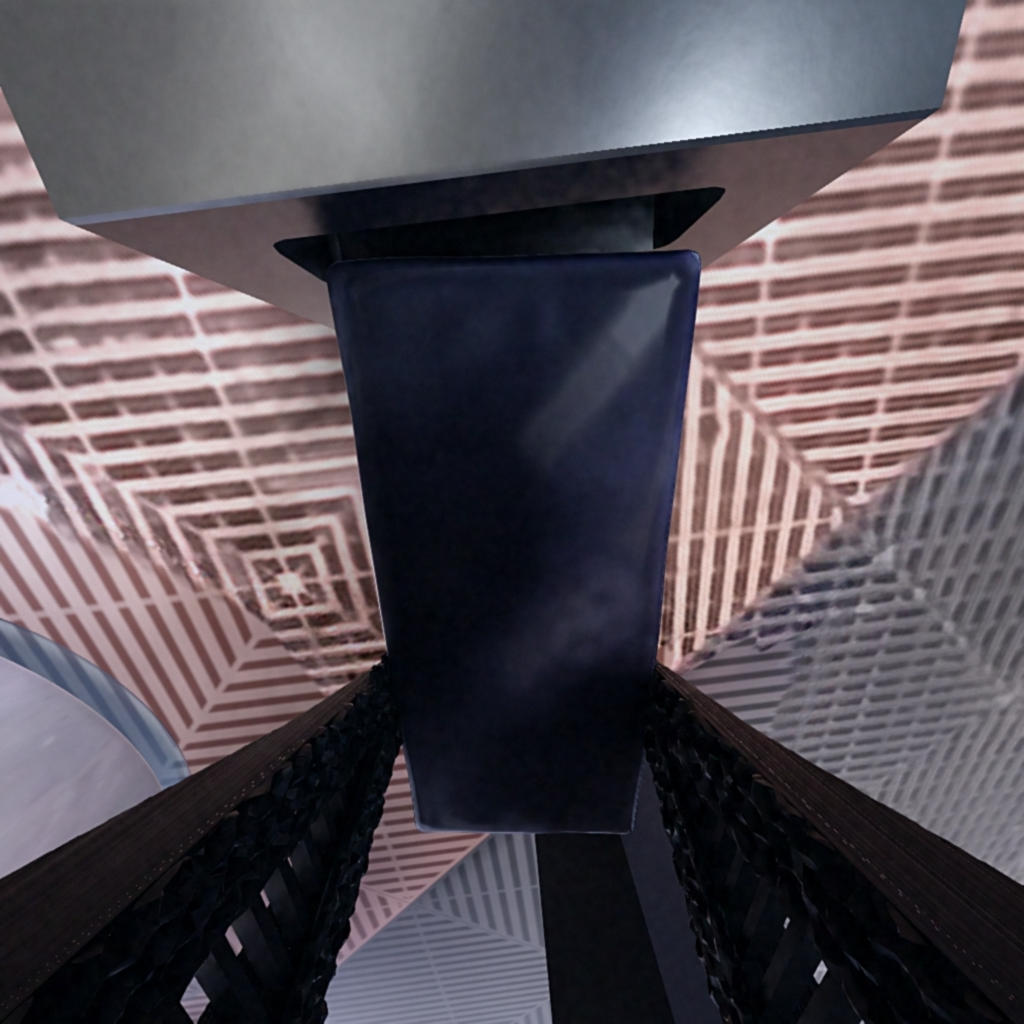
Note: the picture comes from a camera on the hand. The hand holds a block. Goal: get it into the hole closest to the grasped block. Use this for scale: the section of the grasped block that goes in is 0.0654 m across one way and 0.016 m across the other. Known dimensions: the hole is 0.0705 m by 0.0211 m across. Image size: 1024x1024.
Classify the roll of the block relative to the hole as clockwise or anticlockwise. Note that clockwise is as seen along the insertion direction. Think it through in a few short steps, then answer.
Across its leading end, its midline runs from [343, 272] to [682, 257]
Matched to the hole, that would run from [340, 270] to [679, 260]
So it's rolled about 2° anticlockwise
Answer: anticlockwise

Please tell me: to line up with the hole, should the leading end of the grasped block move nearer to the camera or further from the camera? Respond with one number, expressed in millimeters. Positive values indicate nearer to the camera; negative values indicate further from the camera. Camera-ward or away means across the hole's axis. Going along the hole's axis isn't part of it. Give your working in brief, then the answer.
Leading end at [509, 265], hole at [497, 245]
Gap along the axis ≈ 2.4 mm
Pushed straight in, it lands at [508, 249]
Its miss has a component of 6.1 px further from the camera
Scale that way ≈ 2.4 px/mm
Offset = 6.1 / 2.4 = 2.5 mm
Answer: +2.5

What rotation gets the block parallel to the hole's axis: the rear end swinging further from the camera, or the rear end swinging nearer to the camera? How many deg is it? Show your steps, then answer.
If it were straight, the block would be seen about 72° from end-on
It's seen about 70° from end-on
Its rear end leans 72 - 70 = 2° nearer to the camera, so its leading end points further from the camera
Answer: further, 2 degrees

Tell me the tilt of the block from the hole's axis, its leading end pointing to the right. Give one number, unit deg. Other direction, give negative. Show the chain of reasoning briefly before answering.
Leading end at [509, 265]
50 mm back along its center line: [516, 519]
If it were straight, that would be at [531, 515]
The difference has a component of 15.8 px to the left
At about 4.29 px/mm, that's 15.8 / 4.29 = 3.7 mm
Its rear end leans asin(3.7 / 50) = 4° that way, so its leading end points to the right
Answer: +4
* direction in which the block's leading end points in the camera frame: [-0.03, -0.96, -0.29]
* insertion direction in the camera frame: [-0.10, -0.94, -0.32]
